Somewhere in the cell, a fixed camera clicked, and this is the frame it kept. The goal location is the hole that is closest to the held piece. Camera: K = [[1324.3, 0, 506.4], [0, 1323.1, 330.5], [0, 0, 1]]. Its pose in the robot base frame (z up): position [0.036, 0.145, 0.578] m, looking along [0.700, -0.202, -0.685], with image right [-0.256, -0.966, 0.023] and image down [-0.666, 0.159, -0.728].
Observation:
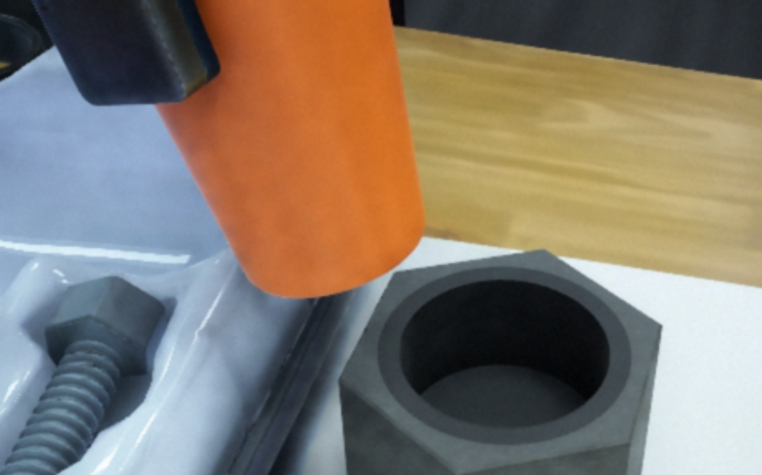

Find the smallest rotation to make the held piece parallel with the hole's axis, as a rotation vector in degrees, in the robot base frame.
[11, -11, 0]
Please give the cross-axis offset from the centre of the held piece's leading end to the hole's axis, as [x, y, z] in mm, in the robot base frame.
[-5.3, -26.7, 0.0]
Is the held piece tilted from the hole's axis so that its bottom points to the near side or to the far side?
near side
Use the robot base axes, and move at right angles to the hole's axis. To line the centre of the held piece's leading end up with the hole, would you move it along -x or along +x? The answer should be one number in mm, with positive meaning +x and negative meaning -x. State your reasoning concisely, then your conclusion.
Move right ≈ 27.3 mm, along [-0.20, -0.98, 0.00]
Move to the far side ≈ 0.0 mm, along [0.98, -0.20, 0.00]
x: 27.3 × -0.2 + 0.0 × 0.98 = -5.5 mm
Answer: -5.5
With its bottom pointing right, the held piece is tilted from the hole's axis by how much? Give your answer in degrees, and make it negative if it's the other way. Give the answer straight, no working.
13
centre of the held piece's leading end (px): (336, 247)
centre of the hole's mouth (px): (504, 349)
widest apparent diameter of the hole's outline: 211 px
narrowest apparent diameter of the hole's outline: 148 px
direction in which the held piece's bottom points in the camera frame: [0.21, 0.80, 0.56]
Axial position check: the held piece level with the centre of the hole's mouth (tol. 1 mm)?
no
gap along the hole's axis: 23.7 mm
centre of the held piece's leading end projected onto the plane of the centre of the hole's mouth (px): (345, 353)
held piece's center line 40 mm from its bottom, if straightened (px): (318, 24)
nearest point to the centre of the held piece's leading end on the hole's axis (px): (507, 243)
